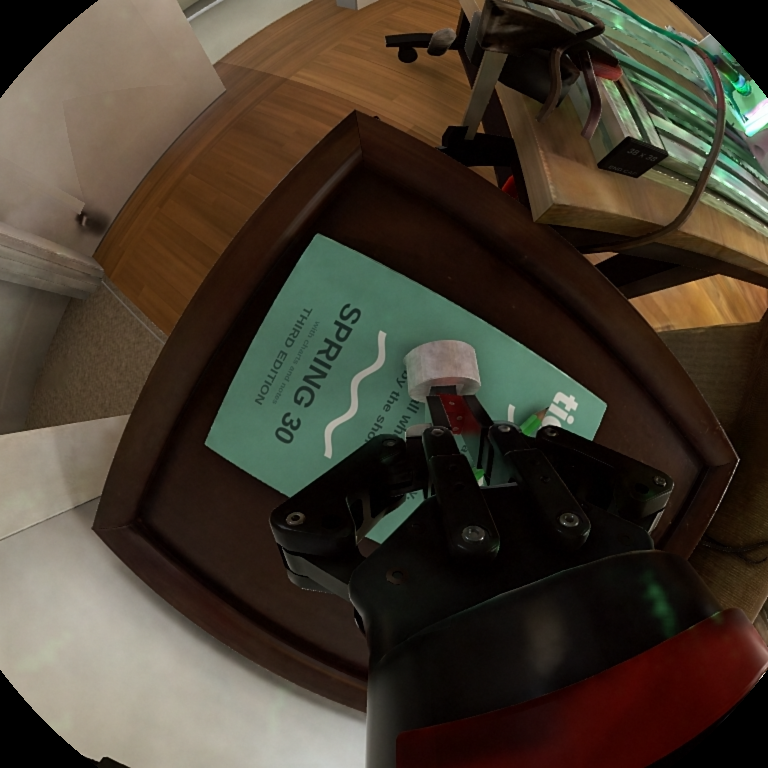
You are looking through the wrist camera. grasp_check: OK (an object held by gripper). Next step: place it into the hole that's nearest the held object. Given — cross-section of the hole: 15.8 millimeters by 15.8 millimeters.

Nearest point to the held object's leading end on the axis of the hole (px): [445, 399]
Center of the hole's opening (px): [444, 391]
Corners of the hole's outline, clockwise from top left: [431, 386], [462, 384], [457, 395], [428, 397]
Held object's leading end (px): [446, 404]
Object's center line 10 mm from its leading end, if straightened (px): [448, 422]
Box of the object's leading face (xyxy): [429, 392, 462, 416]
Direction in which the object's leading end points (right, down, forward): [-0.01, -0.59, 0.81]
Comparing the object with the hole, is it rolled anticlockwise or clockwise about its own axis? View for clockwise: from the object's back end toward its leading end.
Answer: Clockwise
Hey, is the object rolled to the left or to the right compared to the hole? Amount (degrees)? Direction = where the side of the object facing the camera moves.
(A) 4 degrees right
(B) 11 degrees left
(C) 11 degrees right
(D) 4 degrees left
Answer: C
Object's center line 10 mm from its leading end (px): [449, 417]
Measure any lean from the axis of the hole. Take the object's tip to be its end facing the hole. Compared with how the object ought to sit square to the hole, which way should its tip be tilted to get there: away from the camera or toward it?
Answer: Toward it
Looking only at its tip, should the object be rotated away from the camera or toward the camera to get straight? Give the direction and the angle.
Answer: Toward the camera, 31°
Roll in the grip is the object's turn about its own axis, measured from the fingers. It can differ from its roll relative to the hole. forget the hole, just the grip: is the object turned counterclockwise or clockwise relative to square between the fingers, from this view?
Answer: clockwise
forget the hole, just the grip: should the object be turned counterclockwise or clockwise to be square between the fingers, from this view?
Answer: counterclockwise
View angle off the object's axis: 41 degrees
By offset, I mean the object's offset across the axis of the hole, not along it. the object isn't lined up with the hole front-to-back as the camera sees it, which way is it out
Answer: back, away from the camera
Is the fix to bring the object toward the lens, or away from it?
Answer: Toward the lens, 9.0 mm.
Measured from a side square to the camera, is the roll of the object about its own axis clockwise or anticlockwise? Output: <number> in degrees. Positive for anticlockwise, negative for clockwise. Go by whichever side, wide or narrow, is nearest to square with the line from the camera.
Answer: -25
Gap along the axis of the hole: 0.0043 m
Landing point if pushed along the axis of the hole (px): [445, 397]
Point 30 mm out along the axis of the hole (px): [451, 449]
